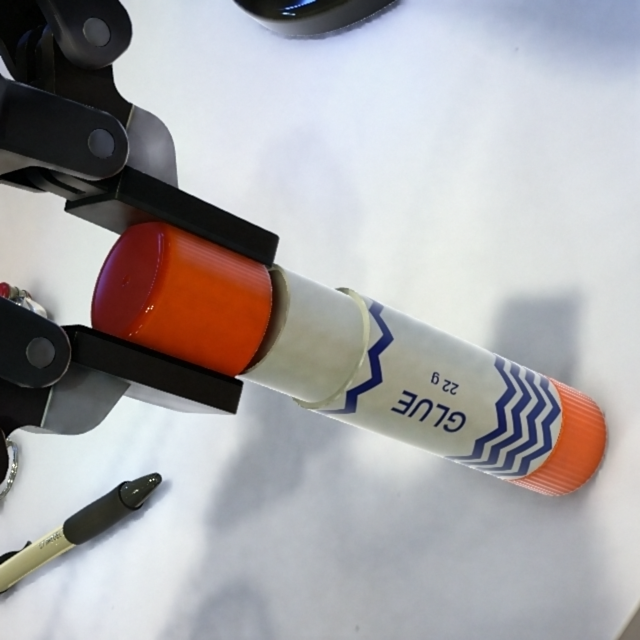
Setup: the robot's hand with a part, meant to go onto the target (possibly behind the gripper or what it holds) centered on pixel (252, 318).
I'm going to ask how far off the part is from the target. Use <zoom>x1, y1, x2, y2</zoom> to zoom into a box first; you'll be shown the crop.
<zoom>90, 190, 340, 440</zoom>
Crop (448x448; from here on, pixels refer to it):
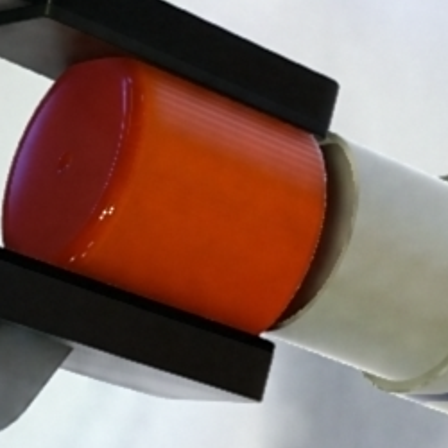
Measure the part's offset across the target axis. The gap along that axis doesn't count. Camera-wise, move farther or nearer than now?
Nearer
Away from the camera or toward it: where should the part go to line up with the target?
Toward it
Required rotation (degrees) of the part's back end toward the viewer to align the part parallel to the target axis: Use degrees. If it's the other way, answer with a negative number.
0.4
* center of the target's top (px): x=290, y=229
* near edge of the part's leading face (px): x=312, y=261
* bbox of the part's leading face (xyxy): [179, 122, 328, 353]
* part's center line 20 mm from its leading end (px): x=99, y=176
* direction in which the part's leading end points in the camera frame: [0.75, 0.32, 0.58]
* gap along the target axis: 2.1 mm
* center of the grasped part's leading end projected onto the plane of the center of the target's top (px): x=265, y=242
